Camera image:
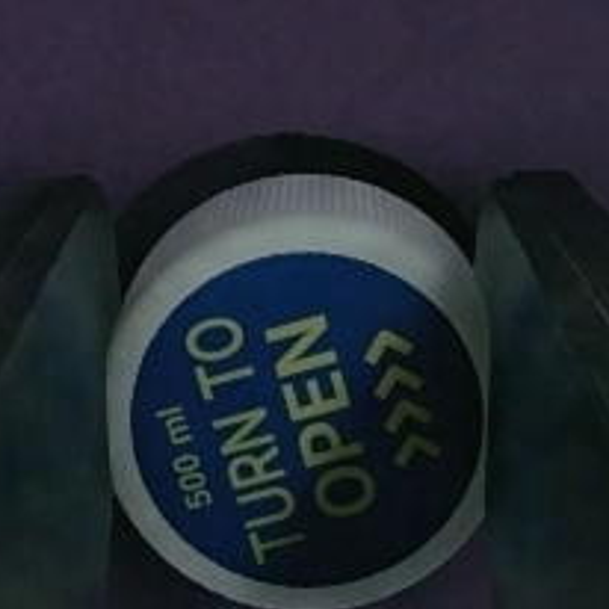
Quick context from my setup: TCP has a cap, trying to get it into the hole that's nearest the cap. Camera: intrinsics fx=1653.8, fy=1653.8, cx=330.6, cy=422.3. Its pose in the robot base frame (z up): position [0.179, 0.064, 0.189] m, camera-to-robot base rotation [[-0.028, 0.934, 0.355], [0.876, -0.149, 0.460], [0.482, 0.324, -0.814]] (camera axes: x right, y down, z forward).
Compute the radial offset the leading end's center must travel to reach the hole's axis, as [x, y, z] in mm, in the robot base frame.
[-0.2, -1.0, -0.5]
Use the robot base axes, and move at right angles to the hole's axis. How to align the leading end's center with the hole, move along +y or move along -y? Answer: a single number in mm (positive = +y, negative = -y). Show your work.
Move right ≈ -1.2 mm, along [-0.01, 0.88, 0.47]
Move to the far side ≈ -0.2 mm, along [1.00, 0.03, -0.05]
y: -1.2 × 0.88 + -0.2 × 0.03 = -1.1 mm
Final answer: -1.1
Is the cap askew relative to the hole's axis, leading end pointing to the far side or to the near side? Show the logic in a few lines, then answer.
If it were straight, the cap would be seen about 22° from end-on
It's seen about 16° from end-on
Its rear end leans 22 - 16 = 6° to the near side, so its leading end points to the far side
Final answer: far side
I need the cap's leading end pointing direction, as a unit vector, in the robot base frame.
[0.05, 0.47, -0.88]
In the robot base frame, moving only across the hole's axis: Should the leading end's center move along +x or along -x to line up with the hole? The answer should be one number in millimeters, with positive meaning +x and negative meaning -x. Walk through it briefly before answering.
Move right ≈ -1.2 mm, along [-0.01, 0.88, 0.47]
Move to the far side ≈ -0.2 mm, along [1.00, 0.03, -0.05]
x: -1.2 × -0.01 + -0.2 × 1.0 = -0.2 mm
Final answer: -0.2
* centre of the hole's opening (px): (292, 341)
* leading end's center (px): (306, 363)
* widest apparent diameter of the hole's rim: 422 px
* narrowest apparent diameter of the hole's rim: 392 px
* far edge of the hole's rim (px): (289, 529)
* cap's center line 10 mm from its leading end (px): (306, 400)
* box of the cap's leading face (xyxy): [116, 173, 496, 540]
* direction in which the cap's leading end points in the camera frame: [-0.02, -0.31, 0.95]
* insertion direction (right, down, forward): [-0.01, -0.41, 0.91]
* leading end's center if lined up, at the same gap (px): (291, 360)
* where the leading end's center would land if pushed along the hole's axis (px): (306, 344)
